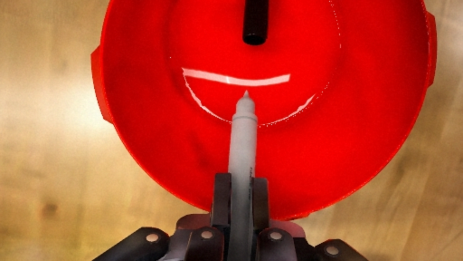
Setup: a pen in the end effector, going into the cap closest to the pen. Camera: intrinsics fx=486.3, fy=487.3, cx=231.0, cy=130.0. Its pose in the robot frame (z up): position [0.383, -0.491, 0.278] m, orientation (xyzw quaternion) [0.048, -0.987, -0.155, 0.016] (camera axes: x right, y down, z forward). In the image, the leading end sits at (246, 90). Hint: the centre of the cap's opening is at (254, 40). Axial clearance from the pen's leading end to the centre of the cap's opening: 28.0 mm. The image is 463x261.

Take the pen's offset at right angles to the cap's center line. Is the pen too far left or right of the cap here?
left
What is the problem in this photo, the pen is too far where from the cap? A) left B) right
A
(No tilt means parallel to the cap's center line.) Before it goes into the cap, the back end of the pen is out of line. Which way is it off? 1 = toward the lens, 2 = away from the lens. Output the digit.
1
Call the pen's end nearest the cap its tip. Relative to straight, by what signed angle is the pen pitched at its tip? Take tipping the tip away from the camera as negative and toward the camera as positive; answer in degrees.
-11°
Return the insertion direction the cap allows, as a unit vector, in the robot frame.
[0.00, -0.82, -0.57]
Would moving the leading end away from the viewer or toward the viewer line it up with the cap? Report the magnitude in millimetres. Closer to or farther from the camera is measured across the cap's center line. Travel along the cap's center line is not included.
Away, 3 mm
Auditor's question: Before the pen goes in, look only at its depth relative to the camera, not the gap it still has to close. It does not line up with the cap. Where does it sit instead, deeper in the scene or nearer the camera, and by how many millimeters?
Nearer the camera, 3 mm
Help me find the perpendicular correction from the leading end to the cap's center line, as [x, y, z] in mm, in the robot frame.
[-2.2, 1.4, -2.0]
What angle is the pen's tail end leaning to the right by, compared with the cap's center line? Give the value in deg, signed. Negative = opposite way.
0
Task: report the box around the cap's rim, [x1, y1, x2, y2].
[243, 35, 264, 45]
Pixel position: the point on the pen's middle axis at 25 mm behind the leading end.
(243, 137)
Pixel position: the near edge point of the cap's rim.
(254, 35)
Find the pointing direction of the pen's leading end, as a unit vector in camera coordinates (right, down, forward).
[0.07, -0.88, 0.47]
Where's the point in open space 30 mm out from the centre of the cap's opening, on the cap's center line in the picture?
(250, 96)
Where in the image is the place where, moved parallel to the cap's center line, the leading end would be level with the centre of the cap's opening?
(250, 37)
